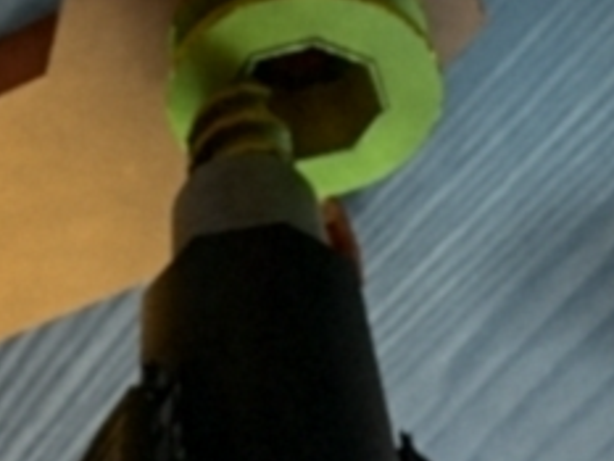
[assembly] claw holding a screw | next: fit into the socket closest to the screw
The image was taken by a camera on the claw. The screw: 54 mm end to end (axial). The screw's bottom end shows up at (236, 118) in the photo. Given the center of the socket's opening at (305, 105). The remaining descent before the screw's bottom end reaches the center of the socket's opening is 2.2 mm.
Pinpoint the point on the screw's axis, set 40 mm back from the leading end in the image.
(266, 423)

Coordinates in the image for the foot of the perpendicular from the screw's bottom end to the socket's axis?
(306, 118)

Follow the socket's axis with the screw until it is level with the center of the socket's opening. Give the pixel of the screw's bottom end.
(235, 104)

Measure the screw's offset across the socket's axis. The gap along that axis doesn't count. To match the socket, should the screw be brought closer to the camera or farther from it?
Farther

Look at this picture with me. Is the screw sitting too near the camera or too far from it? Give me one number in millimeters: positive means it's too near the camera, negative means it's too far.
+0.9 mm

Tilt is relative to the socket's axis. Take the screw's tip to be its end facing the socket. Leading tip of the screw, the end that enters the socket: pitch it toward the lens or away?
Toward the lens

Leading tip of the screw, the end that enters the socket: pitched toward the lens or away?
Away

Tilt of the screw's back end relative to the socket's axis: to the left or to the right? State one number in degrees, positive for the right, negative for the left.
3

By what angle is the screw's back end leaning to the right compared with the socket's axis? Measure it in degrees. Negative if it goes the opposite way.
3

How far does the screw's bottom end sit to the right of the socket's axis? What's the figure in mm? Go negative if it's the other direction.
-8.5

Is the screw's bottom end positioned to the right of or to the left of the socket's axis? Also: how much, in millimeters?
left, 8.5 mm
